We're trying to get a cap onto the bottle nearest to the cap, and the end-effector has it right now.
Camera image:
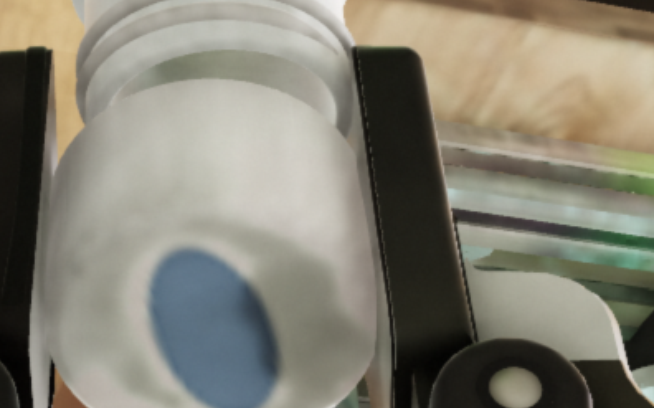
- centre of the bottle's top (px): (221, 125)
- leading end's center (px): (207, 206)
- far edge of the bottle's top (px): (225, 204)
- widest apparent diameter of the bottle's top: 272 px
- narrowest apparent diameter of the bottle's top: 165 px
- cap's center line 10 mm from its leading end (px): (211, 279)
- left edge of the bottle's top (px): (84, 133)
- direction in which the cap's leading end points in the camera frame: [-0.01, -0.50, 0.87]
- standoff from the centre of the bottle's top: 6.0 mm
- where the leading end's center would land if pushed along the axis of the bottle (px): (204, 154)
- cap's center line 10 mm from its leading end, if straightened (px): (212, 298)
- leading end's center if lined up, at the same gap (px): (224, 177)
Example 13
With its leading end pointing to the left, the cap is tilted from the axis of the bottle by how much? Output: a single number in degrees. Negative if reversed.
0
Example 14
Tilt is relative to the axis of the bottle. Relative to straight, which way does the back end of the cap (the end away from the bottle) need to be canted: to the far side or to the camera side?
Far side
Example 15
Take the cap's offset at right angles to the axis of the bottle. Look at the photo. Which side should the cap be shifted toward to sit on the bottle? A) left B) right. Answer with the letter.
B
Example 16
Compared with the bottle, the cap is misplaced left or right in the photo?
Left
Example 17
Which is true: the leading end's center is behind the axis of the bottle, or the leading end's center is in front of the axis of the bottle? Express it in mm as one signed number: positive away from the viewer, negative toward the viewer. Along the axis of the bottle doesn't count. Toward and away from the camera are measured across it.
4.4
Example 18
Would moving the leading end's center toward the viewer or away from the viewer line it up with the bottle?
toward
